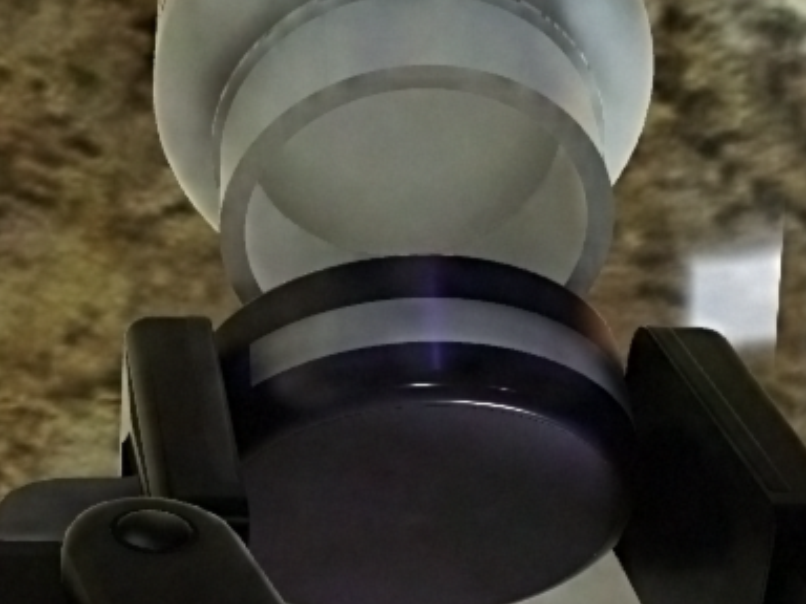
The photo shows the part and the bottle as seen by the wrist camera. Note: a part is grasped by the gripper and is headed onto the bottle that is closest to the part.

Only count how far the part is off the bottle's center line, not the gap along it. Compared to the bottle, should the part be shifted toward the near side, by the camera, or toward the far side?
Toward the near side, 12.1 mm.
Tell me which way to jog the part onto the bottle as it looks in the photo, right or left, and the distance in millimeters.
Right, 2.6 millimeters
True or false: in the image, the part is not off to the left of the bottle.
False
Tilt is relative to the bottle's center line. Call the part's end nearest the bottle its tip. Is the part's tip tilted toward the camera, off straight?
Yes.
